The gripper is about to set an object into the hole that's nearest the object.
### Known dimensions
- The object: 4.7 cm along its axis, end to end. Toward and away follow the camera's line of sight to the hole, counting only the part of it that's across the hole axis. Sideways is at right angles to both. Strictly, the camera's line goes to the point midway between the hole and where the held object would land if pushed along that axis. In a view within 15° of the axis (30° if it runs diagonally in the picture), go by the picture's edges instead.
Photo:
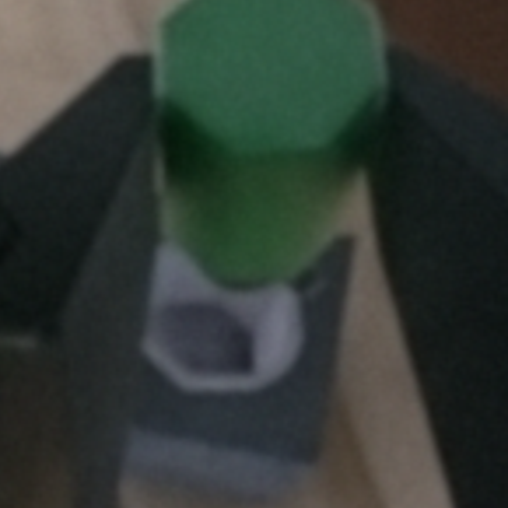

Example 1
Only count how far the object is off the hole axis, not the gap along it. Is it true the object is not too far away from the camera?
Yes

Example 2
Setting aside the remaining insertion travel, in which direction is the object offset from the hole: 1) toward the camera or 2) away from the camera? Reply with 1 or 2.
1

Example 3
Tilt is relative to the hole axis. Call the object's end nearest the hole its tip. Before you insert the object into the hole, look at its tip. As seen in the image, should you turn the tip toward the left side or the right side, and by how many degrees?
The left side, 6 degrees

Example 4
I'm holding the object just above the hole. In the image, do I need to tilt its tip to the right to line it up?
No
